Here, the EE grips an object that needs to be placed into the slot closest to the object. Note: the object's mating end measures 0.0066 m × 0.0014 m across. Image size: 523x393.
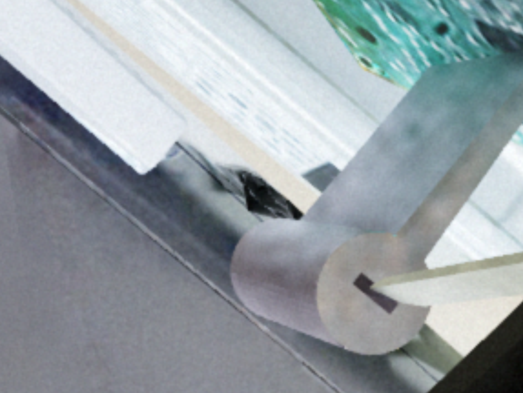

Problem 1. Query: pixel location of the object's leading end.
(386, 294)

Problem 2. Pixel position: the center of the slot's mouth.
(375, 293)

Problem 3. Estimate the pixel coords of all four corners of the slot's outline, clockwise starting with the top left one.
(361, 272), (398, 303), (390, 314), (352, 283)

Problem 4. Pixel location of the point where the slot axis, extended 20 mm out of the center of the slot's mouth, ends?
(427, 307)

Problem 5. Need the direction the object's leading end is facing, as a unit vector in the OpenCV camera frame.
[-0.40, 0.05, 0.91]

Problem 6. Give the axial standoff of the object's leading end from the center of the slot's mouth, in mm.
3.2 mm

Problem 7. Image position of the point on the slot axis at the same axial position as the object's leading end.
(383, 295)

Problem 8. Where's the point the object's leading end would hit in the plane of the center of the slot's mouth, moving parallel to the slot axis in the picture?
(379, 292)

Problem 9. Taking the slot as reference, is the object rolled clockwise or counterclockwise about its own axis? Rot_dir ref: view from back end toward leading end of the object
counterclockwise

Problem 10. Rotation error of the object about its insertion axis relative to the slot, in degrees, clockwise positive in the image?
-14

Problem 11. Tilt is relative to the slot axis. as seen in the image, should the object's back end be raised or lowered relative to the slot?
it should be lowered.

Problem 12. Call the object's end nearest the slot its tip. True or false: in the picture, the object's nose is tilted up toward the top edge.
False

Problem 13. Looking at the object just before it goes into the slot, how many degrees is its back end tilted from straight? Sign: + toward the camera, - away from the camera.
+4°

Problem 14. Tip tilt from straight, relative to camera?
4° away from the camera.

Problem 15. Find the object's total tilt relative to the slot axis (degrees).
8 deg
